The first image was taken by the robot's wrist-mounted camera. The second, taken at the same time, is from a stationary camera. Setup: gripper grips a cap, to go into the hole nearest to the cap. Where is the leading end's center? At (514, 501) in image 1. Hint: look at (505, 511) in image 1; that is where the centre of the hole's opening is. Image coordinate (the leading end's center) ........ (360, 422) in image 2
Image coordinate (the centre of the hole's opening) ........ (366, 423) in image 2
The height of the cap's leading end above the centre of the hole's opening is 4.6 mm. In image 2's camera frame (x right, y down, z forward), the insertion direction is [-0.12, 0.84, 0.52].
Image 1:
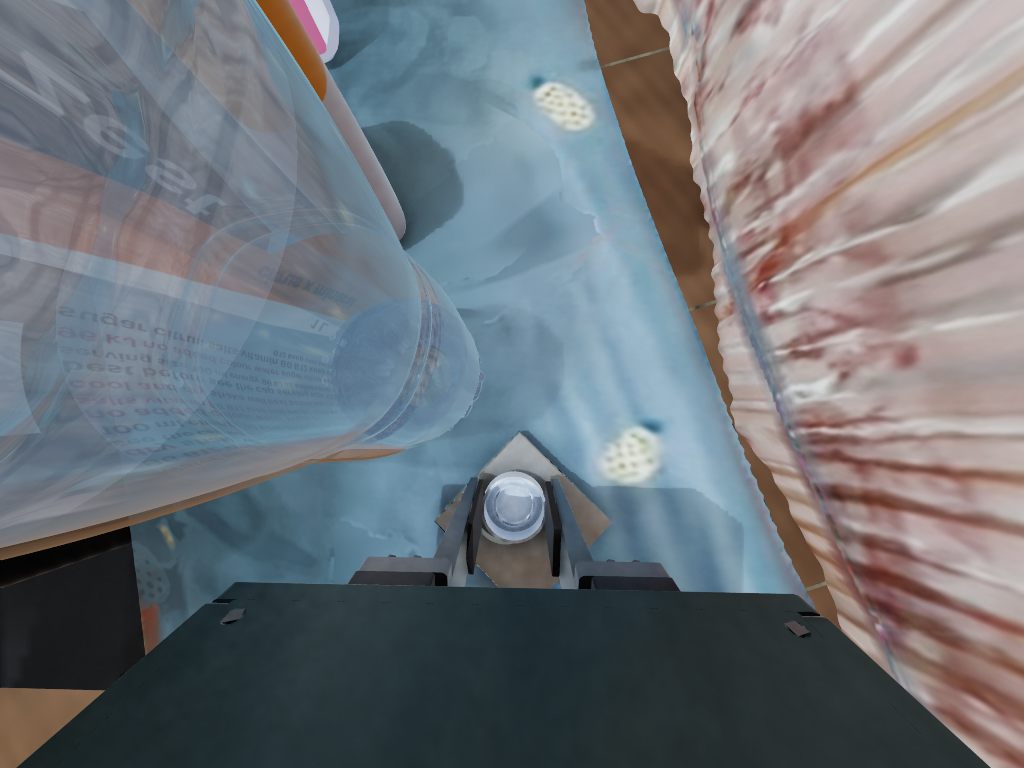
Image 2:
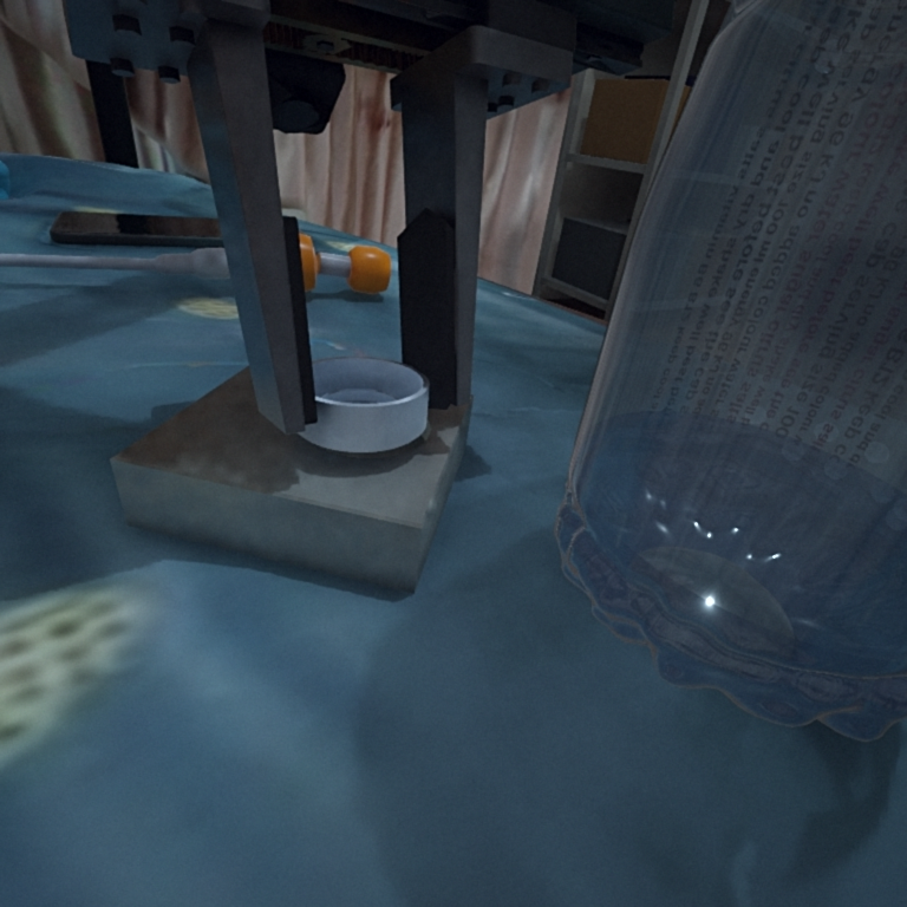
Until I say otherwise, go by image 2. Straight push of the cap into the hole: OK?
No. Swing the cap's tail end 3° to the near side, pivoting on its leading end. Shift the cap 2 mm right and 8 mm to the far side. Then slide it straight in.
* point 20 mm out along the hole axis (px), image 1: (504, 523)
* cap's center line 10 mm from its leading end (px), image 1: (514, 508)
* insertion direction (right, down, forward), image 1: [0.00, 0.09, 1.00]
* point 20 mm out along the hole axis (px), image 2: (368, 355)
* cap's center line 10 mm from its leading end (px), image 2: (360, 386)
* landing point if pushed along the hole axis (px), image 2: (359, 437)
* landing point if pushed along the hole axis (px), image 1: (514, 499)
